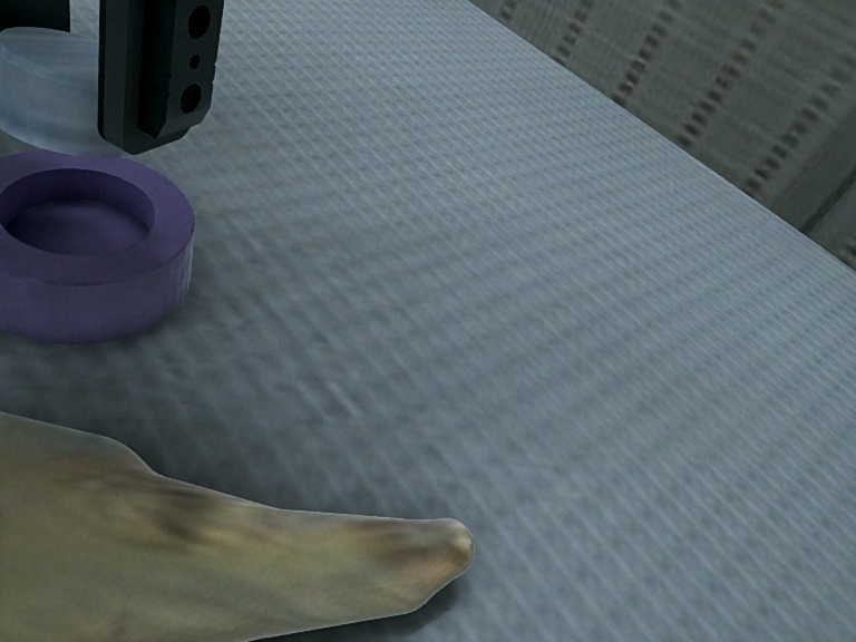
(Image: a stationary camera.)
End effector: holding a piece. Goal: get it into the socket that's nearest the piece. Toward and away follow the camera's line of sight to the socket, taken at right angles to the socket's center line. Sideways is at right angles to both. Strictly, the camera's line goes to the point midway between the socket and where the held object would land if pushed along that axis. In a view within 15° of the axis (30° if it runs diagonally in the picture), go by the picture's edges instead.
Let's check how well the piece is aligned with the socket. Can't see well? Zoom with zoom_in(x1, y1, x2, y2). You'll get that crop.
zoom_in(0, 0, 340, 340)
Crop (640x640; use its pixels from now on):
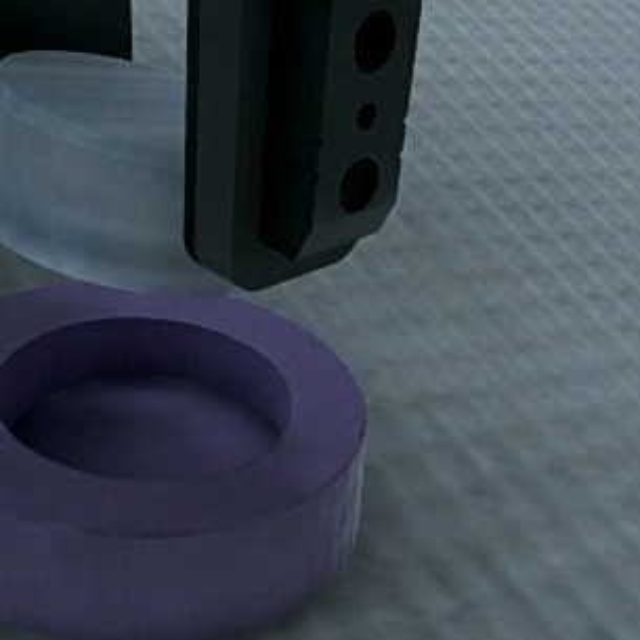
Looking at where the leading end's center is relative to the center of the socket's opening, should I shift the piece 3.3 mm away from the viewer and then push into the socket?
No. That move goes the wrong way. Swing the piece's top 7° to the left and 9° toward the viewer, pivoting on its leading end. Shift the piece 3.3 mm toward the viewer. Then push it straight in.
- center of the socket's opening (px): (149, 394)
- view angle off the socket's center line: 52°
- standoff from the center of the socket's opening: 21.3 mm
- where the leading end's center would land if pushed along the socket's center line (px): (144, 378)
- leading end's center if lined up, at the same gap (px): (140, 252)
